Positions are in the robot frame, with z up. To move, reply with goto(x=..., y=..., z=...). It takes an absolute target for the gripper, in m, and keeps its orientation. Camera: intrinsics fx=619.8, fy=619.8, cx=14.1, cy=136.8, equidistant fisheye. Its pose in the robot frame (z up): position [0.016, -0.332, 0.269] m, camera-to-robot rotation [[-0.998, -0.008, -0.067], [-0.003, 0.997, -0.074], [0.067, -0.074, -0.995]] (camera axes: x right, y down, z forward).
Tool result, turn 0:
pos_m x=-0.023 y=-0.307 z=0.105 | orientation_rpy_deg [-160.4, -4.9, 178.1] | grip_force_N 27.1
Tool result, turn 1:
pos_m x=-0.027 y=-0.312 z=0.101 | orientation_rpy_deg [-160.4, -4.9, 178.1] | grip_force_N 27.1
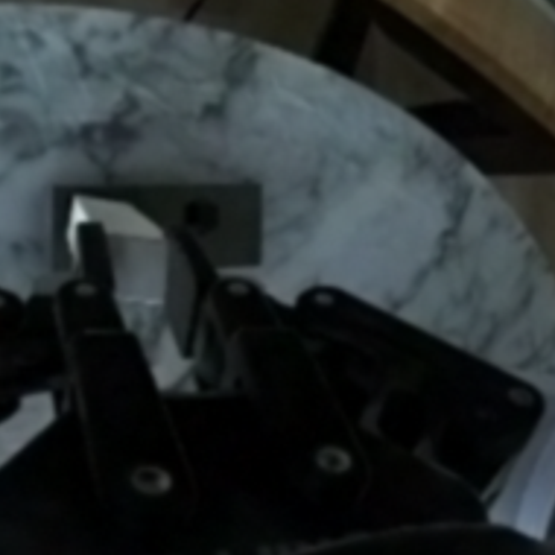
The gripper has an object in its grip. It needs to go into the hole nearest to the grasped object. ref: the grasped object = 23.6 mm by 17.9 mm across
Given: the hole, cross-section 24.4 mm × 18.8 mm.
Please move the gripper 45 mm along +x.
goto(x=0.018, y=-0.312, z=0.101)
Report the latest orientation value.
[-160.4, -4.9, 178.1]
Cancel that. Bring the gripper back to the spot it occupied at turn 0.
goto(x=-0.023, y=-0.307, z=0.105)
